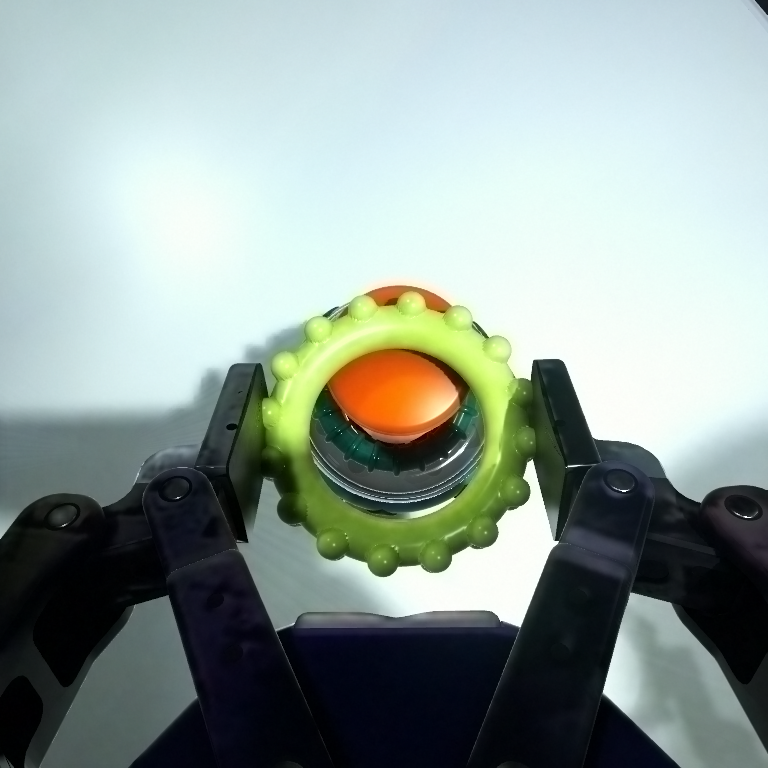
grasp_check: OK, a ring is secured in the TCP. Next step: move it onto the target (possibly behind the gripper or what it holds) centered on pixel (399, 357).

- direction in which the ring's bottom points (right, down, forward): [0.01, 0.24, 0.97]
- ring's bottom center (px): x=396, y=436
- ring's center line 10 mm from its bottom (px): x=397, y=429
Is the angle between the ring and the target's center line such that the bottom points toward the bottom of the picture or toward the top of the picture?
down
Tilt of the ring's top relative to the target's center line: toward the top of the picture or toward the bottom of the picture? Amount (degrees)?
7.1° up
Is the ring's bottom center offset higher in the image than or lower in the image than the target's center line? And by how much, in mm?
20.6 mm lower
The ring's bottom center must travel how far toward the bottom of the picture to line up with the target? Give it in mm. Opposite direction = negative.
-20.6
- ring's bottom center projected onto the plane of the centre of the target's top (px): x=396, y=437
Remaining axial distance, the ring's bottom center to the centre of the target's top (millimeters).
Unclear from nearly end-on: roughly 0 to 10 mm. A side view would help.
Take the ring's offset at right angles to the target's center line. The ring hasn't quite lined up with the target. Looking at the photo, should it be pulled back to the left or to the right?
It should be pulled back to the right.
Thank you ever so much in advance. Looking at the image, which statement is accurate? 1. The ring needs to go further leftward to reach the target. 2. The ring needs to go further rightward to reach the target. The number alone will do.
2
